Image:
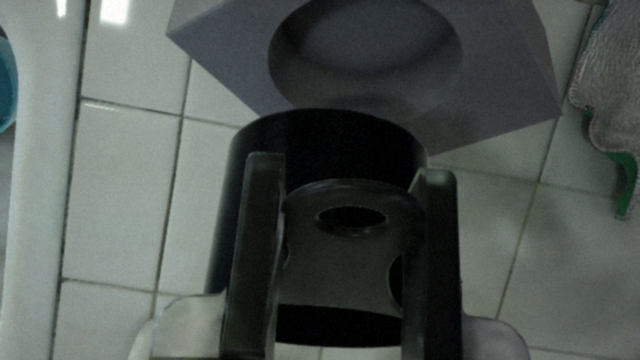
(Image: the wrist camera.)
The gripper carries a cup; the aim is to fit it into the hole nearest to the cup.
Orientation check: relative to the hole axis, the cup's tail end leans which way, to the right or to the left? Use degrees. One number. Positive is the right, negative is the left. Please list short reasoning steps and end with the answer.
Leading end at (328, 155)
50 mm back along its center line: (319, 294)
If it were straight, that would be at (319, 286)
The difference has a component of 1.0 px to the left
At about 3.16 px/mm, that's 1.0 / 3.16 = 0.3 mm
Its tail end leans asin(0.3 / 50) = 0° that way
Answer: 0

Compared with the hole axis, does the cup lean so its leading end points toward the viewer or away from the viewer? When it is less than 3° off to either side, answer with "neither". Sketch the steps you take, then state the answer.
If it were straight, the cup would be seen about 55° from end-on
It's seen about 63° from end-on
Its tail end leans 63 - 55 = 8° away from the viewer, so its leading end points toward the viewer
Answer: Toward

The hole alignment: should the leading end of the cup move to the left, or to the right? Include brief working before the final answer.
Leading end at (328, 155), hole at (364, 68)
Gap along the axis ≈ 38.2 mm
Pushed straight in, it lands at (333, 76)
Its miss has a component of 29.9 px to the left
Scale that way ≈ 2.58 px/mm
Offset = 29.9 / 2.58 = 11.6 mm
Answer: Right

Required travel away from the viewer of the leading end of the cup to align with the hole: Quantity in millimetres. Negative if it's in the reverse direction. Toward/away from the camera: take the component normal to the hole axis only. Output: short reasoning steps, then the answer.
Leading end at (328, 155), hole at (364, 68)
Gap along the axis ≈ 38.2 mm
Pushed straight in, it lands at (333, 76)
Its miss has a component of 9.4 px away from the viewer
Scale that way ≈ 1.8 px/mm
Offset = 9.4 / 1.8 = 5.2 mm
Answer: -5.2

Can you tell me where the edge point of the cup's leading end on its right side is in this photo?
(426, 160)
